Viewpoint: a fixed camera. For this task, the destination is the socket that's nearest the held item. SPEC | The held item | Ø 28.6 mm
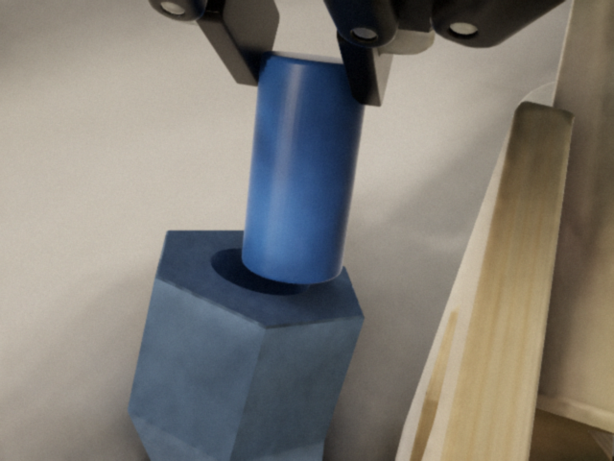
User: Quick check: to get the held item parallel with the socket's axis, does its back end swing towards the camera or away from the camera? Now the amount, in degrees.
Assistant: Towards, 1 degree
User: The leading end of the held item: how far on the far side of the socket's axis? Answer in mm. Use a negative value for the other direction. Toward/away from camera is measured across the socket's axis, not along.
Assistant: -0.6
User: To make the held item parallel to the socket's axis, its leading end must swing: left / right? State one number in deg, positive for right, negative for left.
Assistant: -8
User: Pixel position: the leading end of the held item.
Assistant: (291, 265)
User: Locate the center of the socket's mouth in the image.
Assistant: (261, 270)
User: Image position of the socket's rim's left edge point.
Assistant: (211, 257)
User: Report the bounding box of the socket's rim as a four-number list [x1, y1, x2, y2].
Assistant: [210, 248, 310, 295]
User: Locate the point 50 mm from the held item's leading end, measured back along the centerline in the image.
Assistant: (312, 87)
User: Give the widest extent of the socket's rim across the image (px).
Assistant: 102 px
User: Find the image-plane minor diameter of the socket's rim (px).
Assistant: 40 px
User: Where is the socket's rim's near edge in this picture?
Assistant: (254, 291)
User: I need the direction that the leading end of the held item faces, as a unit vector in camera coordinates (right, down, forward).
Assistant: [-0.12, 0.94, 0.31]
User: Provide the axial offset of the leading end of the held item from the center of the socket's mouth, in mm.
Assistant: 4.2 mm
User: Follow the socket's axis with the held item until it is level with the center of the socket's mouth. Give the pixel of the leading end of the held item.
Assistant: (287, 278)
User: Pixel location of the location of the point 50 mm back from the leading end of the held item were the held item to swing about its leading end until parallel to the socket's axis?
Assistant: (339, 93)
